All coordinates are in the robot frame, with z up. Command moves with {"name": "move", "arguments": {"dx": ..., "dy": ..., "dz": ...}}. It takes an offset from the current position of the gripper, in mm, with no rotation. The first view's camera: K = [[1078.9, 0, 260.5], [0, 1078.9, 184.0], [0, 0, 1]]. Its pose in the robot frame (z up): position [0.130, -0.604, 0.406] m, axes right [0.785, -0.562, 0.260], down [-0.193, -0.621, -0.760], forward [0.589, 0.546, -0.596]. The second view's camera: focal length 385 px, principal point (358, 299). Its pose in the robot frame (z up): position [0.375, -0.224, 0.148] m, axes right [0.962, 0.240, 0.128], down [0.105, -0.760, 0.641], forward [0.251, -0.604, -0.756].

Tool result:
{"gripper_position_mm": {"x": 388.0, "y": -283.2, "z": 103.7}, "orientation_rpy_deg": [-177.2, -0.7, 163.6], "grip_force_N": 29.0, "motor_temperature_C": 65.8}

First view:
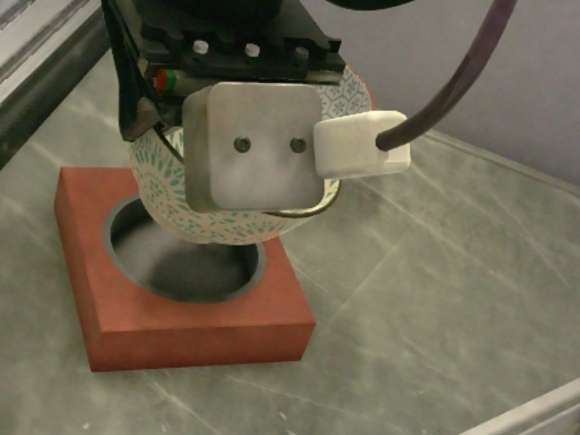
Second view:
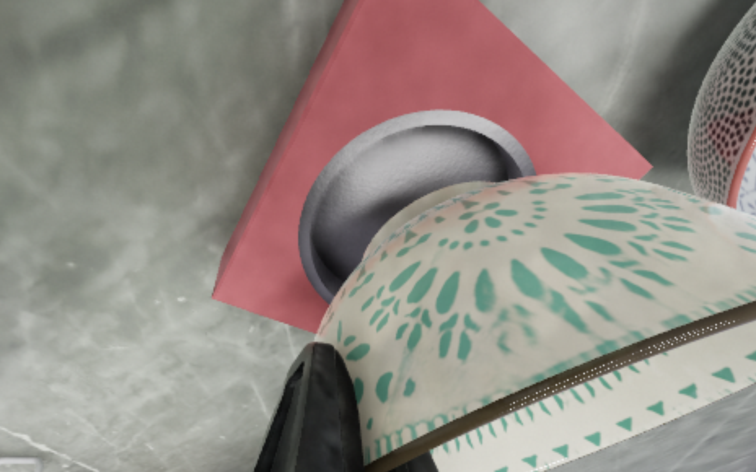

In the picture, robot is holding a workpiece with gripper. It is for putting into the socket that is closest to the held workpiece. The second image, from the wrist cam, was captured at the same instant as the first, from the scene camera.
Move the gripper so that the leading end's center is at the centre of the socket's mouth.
{"name": "move", "arguments": {"dx": 1.7, "dy": -8.5, "dz": -20.9}}

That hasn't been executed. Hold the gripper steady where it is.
{"name": "move", "arguments": {"dx": 0.0, "dy": 0.0, "dz": 0.0}}
